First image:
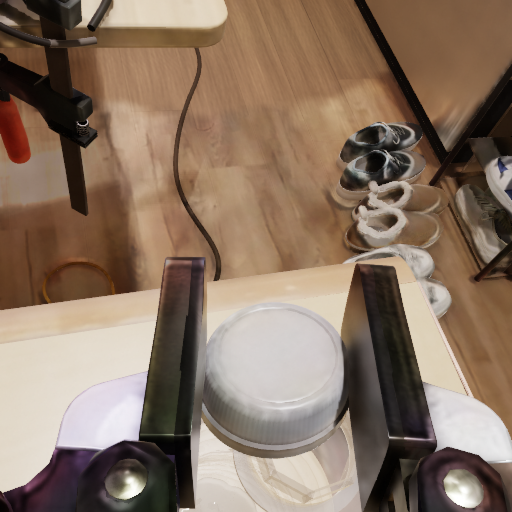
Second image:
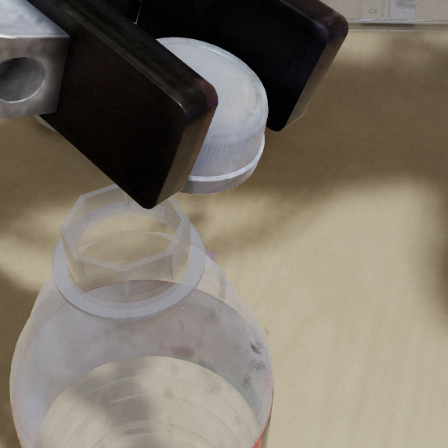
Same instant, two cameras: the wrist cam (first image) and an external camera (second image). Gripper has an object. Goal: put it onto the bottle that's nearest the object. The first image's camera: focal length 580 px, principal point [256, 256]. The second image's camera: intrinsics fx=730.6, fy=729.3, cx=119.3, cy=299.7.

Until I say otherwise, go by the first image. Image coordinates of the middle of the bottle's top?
[312, 435]
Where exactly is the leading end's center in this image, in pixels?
[273, 388]
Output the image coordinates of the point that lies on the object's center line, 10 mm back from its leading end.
[276, 356]
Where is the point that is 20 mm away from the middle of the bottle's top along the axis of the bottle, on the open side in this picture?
[342, 406]
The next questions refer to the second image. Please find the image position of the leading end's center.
[180, 133]
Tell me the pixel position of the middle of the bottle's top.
[124, 222]
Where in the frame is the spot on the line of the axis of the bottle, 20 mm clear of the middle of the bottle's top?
[114, 138]
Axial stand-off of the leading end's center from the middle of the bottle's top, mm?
15.5 mm
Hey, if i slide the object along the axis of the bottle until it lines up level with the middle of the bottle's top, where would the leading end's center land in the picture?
[182, 198]
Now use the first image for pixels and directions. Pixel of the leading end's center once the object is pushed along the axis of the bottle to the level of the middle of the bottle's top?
[257, 412]
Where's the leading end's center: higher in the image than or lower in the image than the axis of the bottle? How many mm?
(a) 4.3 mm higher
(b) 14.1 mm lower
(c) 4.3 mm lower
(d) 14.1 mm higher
a
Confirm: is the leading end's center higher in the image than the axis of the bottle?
yes
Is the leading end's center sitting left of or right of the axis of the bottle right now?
left
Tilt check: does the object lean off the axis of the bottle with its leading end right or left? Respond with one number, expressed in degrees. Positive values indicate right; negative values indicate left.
8
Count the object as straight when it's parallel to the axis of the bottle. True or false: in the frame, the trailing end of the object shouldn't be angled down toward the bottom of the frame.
False
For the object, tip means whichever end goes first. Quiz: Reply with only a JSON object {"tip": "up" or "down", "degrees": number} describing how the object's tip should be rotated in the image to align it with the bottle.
{"tip": "up", "degrees": 14}
